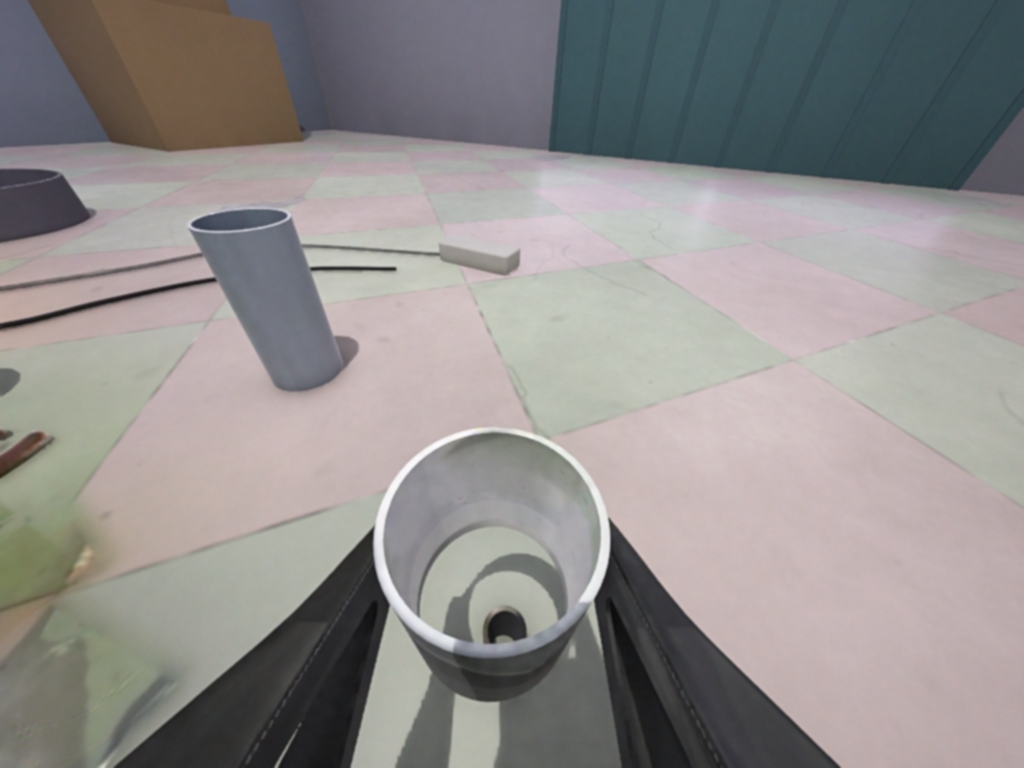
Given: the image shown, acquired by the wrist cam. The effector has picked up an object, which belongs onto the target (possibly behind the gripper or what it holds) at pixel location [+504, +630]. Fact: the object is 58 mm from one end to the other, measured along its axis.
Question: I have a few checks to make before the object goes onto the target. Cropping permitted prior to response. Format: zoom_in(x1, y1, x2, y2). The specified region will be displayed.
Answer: zoom_in(390, 460, 690, 760)
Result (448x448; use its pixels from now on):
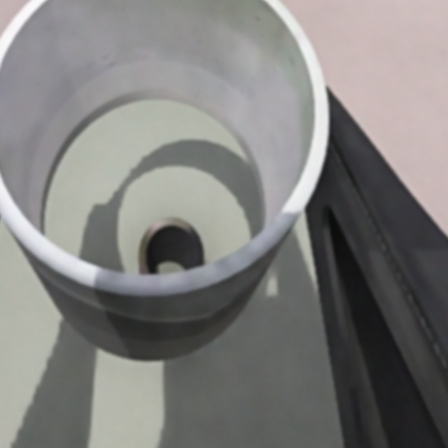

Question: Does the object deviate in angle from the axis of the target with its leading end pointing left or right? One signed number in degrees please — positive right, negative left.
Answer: -0.3

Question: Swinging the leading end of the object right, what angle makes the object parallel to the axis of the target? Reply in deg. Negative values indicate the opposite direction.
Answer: 0.3

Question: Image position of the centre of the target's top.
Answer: [171, 254]

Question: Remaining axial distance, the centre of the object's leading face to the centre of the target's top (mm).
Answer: Hard to tell from nearly end-on: probably 27 to 45 mm. A side view would help.

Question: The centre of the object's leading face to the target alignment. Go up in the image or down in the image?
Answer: down

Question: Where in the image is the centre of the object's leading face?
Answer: [154, 204]

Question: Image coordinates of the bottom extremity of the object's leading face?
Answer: [148, 362]

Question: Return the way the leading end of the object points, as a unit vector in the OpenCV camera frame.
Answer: [-0.04, 0.75, 0.66]

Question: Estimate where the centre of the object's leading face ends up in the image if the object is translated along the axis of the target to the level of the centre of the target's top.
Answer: [154, 247]

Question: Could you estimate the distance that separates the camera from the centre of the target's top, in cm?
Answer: 17.1 cm

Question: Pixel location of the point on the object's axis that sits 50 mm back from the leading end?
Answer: [155, 103]

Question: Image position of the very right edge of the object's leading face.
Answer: [269, 206]

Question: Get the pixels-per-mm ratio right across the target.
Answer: 3.7

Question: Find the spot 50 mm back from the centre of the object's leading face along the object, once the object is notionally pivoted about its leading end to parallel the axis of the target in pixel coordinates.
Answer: [153, 96]

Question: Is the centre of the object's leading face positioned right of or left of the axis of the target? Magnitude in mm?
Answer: left, 4.6 mm

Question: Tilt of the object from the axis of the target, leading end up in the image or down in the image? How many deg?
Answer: up, 1.4°
